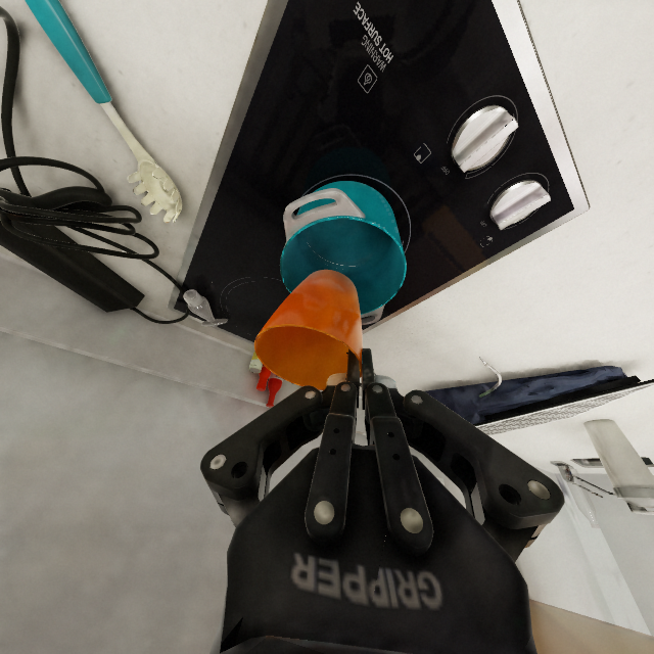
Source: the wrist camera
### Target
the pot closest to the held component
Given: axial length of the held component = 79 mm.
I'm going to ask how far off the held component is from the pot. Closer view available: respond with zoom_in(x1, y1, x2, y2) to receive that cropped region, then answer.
zoom_in(210, 150, 460, 400)
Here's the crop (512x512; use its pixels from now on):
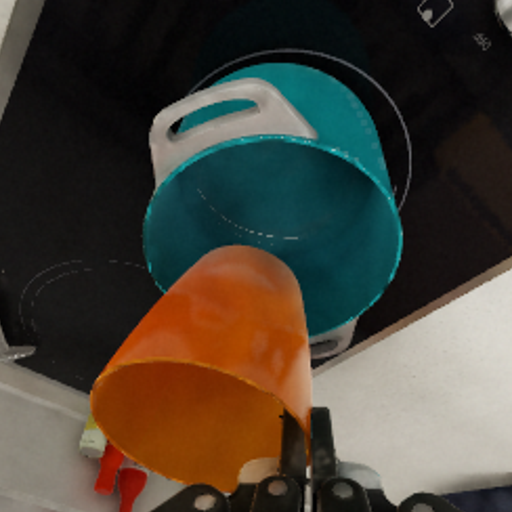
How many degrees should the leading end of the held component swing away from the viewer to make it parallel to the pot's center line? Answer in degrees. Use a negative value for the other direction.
-5
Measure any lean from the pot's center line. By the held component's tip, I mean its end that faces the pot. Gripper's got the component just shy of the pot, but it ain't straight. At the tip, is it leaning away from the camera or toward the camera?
Away
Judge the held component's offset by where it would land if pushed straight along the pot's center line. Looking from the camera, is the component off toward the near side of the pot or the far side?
Far side
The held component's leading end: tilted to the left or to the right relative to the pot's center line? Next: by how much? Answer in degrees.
right, 8°
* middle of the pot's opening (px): [269, 260]
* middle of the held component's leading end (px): [245, 291]
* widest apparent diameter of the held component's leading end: 112 px
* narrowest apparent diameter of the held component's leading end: 85 px
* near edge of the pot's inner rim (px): [282, 139]
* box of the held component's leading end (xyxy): [191, 243, 301, 332]
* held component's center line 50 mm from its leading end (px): [218, 374]
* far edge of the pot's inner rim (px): [260, 339]
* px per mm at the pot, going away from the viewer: 1.7
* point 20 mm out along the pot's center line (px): [266, 292]
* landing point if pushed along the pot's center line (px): [247, 276]
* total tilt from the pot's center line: 9°
